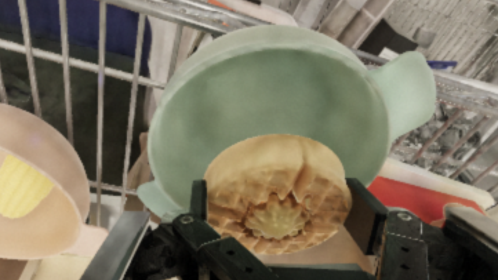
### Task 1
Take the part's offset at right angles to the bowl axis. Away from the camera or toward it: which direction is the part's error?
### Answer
Away from the camera.

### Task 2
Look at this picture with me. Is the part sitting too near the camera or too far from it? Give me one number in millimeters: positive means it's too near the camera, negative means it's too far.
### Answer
-15.7 mm

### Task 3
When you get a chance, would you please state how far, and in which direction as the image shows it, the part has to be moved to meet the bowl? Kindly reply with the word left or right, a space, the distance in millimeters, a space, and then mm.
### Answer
left 1.5 mm

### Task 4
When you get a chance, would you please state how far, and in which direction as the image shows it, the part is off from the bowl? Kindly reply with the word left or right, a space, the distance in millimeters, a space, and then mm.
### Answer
right 1.5 mm
